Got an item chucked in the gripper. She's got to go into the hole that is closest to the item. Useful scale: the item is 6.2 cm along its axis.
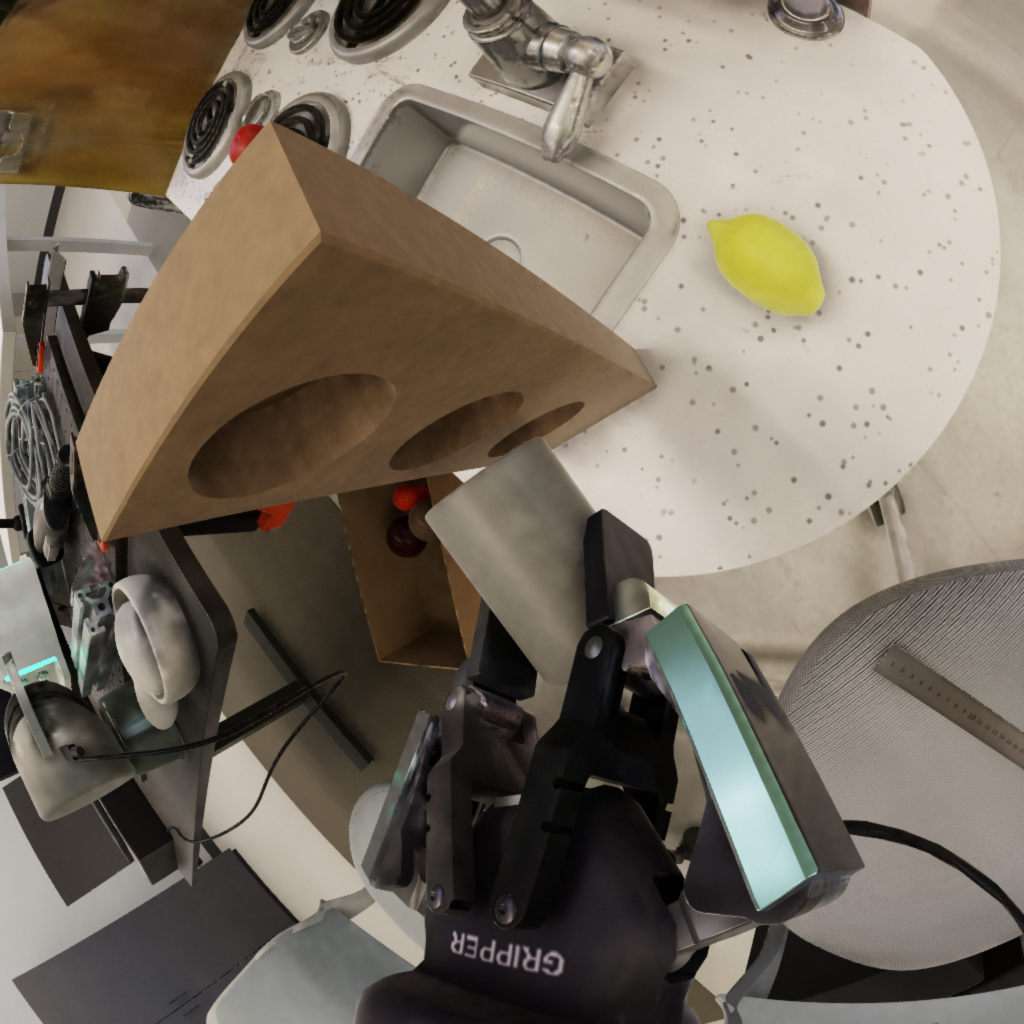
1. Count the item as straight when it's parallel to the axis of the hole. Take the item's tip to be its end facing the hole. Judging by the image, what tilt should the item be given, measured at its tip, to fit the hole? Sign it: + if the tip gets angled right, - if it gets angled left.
8°
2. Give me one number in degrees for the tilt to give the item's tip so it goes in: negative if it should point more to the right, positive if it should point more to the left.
-8°
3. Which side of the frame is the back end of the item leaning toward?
Right
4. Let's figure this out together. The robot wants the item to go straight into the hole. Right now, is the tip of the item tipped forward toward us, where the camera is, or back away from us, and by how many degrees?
Forward toward us, 4 degrees.
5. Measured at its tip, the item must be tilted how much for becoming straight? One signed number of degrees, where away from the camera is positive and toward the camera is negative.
+4°
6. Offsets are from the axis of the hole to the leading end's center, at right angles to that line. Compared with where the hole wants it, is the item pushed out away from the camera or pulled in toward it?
Pushed out
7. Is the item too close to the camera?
No.
